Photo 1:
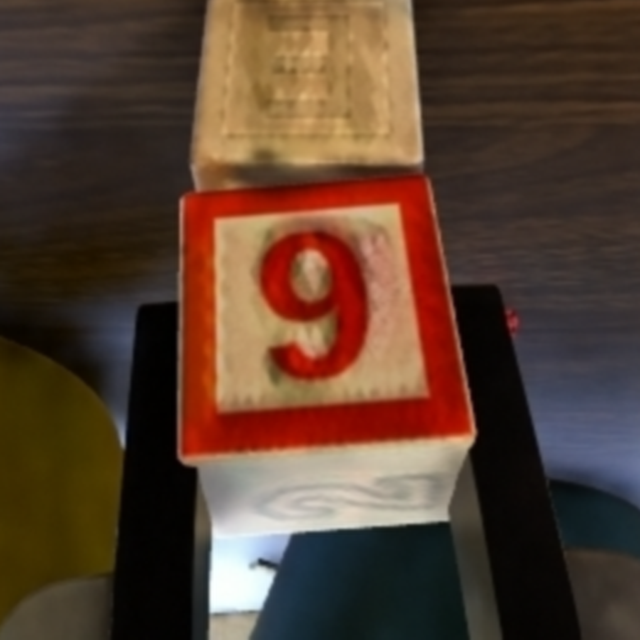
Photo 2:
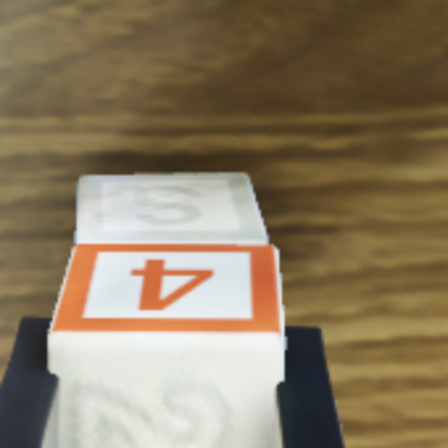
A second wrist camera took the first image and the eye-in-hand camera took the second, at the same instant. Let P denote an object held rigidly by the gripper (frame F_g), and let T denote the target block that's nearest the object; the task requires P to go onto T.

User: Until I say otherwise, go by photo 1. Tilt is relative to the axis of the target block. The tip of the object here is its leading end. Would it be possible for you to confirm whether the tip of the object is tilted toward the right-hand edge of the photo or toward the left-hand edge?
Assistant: It is tilted toward the left-hand edge.
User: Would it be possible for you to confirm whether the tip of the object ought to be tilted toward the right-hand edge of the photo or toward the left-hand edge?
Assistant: It ought to be tilted toward the right-hand edge.
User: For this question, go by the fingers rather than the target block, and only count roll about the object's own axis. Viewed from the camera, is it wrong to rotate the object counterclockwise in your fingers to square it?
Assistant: Yes
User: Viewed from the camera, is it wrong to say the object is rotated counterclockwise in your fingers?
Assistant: No
